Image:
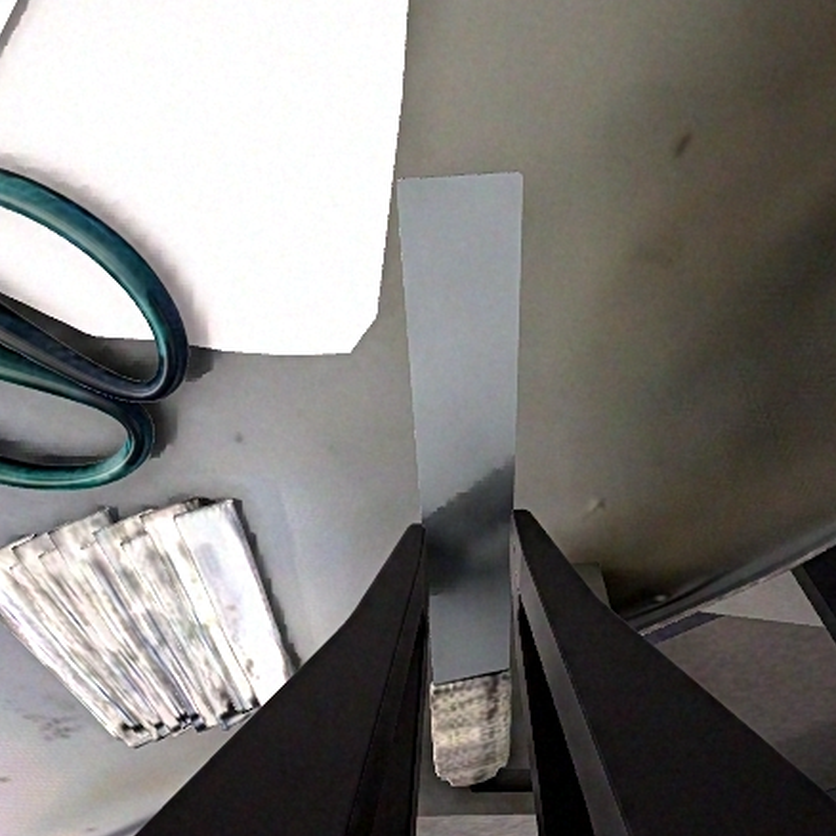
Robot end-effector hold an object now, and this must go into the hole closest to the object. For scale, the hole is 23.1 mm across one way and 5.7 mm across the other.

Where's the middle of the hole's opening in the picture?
(512, 780)

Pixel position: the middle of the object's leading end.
(473, 780)

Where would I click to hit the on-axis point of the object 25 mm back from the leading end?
(471, 724)

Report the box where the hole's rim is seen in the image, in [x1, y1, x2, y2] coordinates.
[468, 768, 556, 792]

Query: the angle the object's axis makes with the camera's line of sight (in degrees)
26.7

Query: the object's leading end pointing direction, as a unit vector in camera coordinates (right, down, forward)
[0.02, 0.86, 0.51]

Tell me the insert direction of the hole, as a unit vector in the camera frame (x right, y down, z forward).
[0.04, 0.85, 0.52]

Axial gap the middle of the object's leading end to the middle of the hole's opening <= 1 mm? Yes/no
Yes

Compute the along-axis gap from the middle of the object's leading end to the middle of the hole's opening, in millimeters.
0.5

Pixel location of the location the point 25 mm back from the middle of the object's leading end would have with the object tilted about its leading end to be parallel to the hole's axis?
(470, 726)

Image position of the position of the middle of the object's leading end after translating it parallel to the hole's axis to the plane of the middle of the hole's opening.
(473, 781)

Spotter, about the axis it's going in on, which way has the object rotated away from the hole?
Counterclockwise

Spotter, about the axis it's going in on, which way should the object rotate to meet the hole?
Clockwise

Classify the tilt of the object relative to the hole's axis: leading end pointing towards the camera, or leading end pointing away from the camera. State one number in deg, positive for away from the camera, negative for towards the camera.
-1.2

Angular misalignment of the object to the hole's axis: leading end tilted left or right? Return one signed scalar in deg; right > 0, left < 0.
-0.8

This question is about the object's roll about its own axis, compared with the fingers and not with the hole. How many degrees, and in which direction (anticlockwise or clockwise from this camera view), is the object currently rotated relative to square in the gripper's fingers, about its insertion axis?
11.6°, anticlockwise

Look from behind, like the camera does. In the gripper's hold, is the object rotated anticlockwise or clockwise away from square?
It's rotated anticlockwise by 11.6 degrees.
